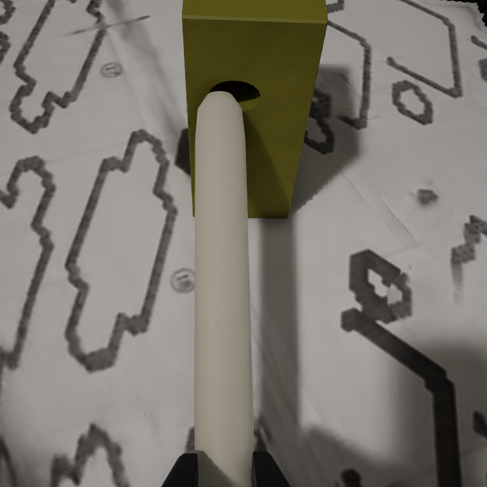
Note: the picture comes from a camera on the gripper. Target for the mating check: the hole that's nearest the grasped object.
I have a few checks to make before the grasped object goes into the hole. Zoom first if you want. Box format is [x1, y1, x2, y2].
[120, 10, 390, 280]
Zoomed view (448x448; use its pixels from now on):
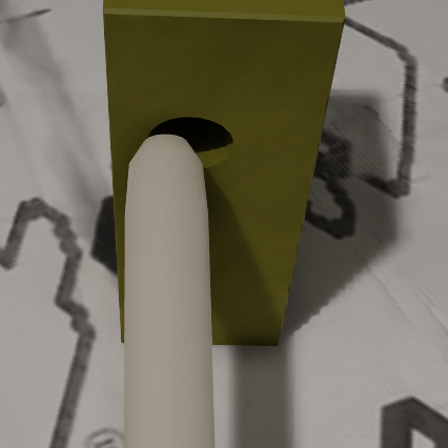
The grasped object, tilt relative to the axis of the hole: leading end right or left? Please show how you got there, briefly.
Leading end at (165, 144)
30 mm back along its center line: (168, 319)
If it were straight, that would be at (162, 301)
The difference has a component of 6.1 px right
At about 7.23 px/mm, that's 6.1 / 7.23 = 0.8 mm
Its back end leans asin(0.8 / 30) = 2° that way, so its leading end points left
Answer: left
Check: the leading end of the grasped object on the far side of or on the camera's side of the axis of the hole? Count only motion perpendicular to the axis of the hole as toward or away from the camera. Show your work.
Leading end at (165, 144), hole at (190, 144)
Gap along the axis ≈ 2.0 mm
Pushed straight in, it lands at (165, 135)
Its miss has a component of 8.1 px towards the camera
Scale that way ≈ 4.86 px/mm
Offset = 8.1 / 4.86 = 1.7 mm
Answer: camera's side
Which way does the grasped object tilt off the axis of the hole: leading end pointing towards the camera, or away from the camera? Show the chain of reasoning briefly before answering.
If it were straight, the grasped object would be seen about 43° from end-on
It's seen about 53° from end-on
Its back end leans 53 - 43 = 10° away from the camera, so its leading end points towards the camera
Answer: towards
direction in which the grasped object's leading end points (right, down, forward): [-0.03, -0.92, 0.38]
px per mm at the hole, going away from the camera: 4.8
